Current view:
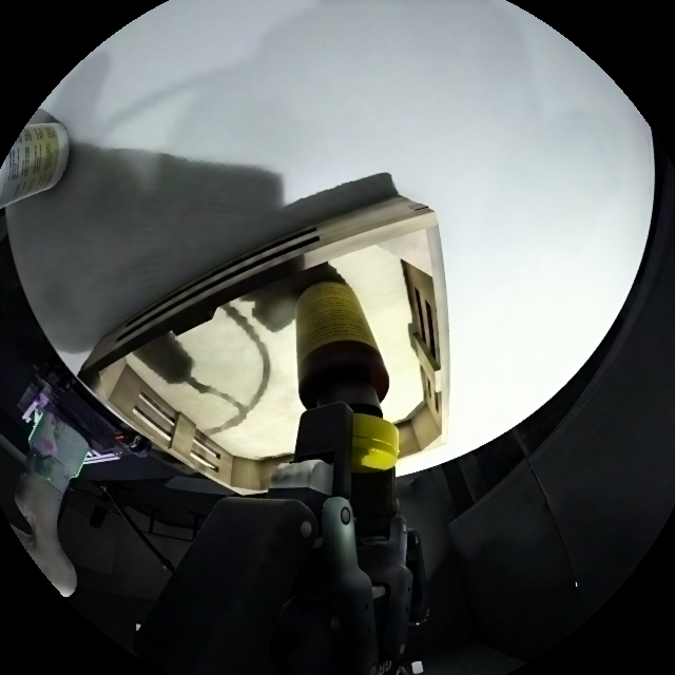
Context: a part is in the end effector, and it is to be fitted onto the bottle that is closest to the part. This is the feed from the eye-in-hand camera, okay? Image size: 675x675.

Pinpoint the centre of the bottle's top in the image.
(351, 422)

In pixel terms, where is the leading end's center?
(355, 432)

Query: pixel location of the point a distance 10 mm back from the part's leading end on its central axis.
(353, 452)

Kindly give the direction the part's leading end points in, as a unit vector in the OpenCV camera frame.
[0.12, -0.71, 0.69]

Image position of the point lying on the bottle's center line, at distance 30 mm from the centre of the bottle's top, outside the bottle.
(363, 478)

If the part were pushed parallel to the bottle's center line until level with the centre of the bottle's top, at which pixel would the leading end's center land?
(351, 417)

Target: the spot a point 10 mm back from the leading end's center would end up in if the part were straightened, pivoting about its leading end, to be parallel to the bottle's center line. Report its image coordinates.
(359, 451)

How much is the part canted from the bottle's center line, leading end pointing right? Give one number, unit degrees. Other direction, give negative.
16

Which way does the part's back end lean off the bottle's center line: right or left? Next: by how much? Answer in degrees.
left, 16°

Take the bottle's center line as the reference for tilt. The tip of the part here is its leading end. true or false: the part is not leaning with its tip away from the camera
true

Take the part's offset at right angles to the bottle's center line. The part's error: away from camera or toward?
Toward the camera.
